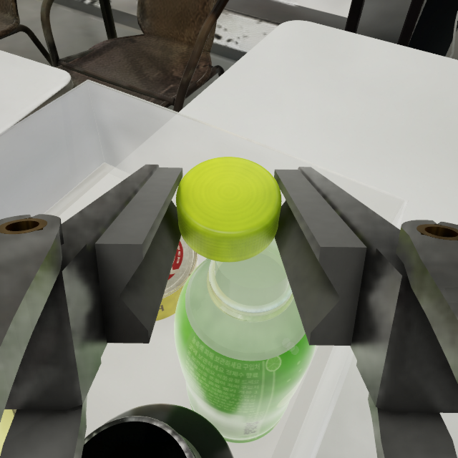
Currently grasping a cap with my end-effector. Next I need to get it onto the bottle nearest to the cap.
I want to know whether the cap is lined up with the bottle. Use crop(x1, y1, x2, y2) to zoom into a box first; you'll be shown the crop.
crop(100, 150, 310, 360)
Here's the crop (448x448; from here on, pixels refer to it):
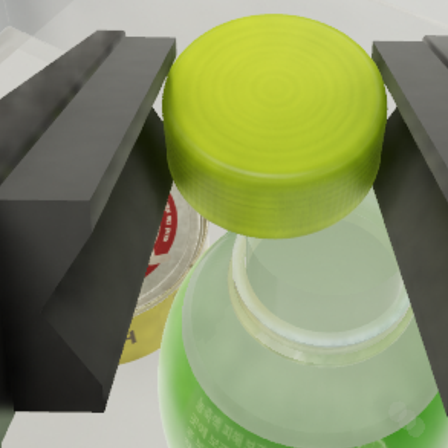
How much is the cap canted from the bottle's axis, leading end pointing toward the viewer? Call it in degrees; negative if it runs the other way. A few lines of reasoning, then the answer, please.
Leading end at (273, 147)
10 mm back along its center line: (274, 102)
If it were straight, that would be at (275, 99)
The difference has a component of 3.1 px toward the viewer
At about 5.49 px/mm, that's 3.1 / 5.49 = 0.6 mm
Its top leans asin(0.6 / 10) = 3° that way, so its leading end points away from the viewer
So: -3
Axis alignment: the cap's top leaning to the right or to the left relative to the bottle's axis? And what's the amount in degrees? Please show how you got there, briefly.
Leading end at (273, 147)
10 mm back along its center line: (274, 102)
If it were straight, that would be at (275, 99)
The difference has a component of 0.1 px to the right
At about 7.47 px/mm, that's 0.1 / 7.47 = 0.0 mm
Its top leans asin(0.0 / 10) = 0° that way
So: 0°
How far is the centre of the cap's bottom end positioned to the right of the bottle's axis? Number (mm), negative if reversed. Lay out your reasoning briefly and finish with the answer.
Leading end at (273, 147), bottle at (330, 220)
Gap along the axis ≈ 10.9 mm
Pushed straight on, it lands at (272, 192)
Its miss has a component of 59.3 px to the left
Scale that way ≈ 6.56 px/mm
Offset = 59.3 / 6.56 = 9.0 mm
So: -9.0
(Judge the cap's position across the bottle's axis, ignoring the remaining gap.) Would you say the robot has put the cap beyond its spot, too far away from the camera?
Yes
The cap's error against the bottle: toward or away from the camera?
Away
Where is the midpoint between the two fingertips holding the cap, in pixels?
(273, 102)
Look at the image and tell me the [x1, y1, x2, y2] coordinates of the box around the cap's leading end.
[167, 68, 380, 239]
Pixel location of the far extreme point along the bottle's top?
(333, 154)
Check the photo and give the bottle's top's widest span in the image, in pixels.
171 px
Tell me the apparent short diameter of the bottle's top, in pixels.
139 px
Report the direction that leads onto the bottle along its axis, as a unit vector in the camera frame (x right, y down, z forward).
[-0.02, 0.62, 0.79]
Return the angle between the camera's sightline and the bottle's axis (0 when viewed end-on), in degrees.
35°
